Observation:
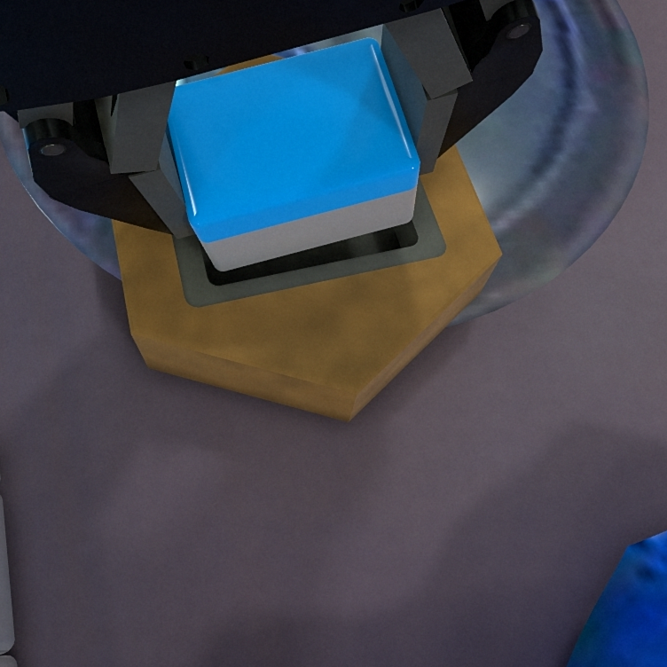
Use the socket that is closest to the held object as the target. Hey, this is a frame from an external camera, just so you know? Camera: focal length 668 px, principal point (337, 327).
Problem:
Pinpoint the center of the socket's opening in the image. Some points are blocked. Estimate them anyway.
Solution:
(298, 200)
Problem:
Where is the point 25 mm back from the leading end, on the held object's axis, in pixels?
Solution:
(287, 130)
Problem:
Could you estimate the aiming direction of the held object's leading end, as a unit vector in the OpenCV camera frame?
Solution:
[0.04, 0.30, 0.95]
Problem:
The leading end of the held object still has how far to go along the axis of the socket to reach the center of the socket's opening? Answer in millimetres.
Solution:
6 mm
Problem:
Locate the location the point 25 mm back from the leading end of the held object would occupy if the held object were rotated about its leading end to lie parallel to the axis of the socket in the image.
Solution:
(301, 119)
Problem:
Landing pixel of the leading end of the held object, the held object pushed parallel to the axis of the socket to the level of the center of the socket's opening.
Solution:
(298, 199)
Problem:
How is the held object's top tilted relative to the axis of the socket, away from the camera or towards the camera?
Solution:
Towards
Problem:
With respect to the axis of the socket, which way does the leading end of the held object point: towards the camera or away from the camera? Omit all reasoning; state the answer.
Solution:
Away
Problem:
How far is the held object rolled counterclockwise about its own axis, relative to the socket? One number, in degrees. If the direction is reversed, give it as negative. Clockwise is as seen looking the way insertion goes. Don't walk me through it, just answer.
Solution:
-0.5
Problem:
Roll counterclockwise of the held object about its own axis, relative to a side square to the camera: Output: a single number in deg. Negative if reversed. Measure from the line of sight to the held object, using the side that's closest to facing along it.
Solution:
4.0
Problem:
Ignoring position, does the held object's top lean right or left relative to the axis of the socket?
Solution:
Left
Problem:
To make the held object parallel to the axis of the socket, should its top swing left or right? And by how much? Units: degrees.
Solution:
Right, 6.7 degrees
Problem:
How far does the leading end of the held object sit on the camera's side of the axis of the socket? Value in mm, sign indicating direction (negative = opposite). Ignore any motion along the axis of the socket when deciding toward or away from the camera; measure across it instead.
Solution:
0
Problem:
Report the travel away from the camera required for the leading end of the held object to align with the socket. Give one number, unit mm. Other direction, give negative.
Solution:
0
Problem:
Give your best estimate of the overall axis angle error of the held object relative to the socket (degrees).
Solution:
9.7 degrees
